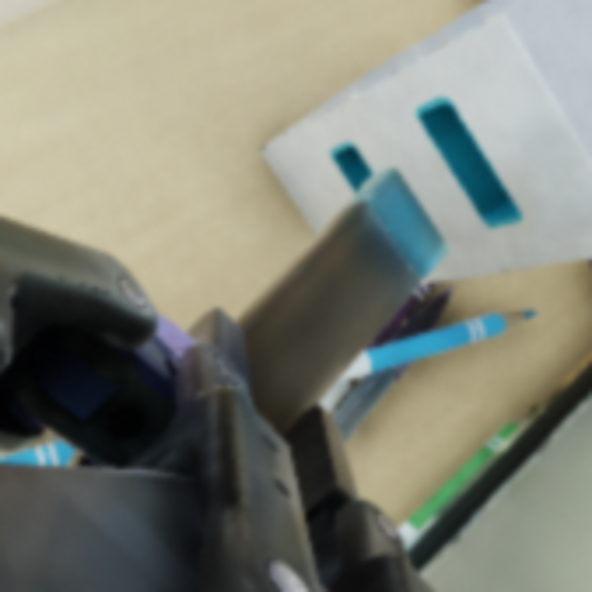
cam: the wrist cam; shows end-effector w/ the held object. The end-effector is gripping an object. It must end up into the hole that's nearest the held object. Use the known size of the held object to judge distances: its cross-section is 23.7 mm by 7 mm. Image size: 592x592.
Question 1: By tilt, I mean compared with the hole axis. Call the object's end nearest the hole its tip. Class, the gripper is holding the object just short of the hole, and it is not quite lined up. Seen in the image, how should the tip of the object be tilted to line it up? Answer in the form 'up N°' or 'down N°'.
down 8°
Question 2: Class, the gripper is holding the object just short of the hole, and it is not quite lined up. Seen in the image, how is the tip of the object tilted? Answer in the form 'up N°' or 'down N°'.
up 8°
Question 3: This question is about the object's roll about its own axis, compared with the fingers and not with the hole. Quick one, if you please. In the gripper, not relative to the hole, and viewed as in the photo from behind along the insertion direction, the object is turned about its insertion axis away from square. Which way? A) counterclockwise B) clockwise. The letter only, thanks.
B
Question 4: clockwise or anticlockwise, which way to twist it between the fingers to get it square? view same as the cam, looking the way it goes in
anticlockwise
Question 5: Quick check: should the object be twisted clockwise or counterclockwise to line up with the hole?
counterclockwise
